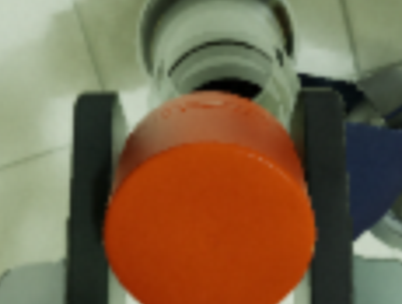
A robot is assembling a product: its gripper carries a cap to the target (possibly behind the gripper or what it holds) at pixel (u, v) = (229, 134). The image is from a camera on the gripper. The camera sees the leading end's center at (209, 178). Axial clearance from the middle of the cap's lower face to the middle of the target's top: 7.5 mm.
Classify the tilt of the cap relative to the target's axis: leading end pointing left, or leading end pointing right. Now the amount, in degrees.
right, 1°
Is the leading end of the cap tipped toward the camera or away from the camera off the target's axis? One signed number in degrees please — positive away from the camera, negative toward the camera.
-2
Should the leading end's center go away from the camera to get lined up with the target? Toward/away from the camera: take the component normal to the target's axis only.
no
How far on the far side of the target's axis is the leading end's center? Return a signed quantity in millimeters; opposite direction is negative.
+5.1
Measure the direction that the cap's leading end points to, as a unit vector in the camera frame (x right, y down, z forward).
[0.03, -0.46, 0.89]
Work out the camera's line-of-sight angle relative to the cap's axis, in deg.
25°
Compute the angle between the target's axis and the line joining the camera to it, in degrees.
20°
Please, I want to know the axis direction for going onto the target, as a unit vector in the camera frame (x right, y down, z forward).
[0.02, -0.43, 0.90]
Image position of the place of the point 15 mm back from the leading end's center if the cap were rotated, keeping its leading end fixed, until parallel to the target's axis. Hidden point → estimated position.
(210, 216)
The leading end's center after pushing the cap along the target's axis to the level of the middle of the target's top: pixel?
(208, 162)
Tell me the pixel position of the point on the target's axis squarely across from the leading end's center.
(231, 148)
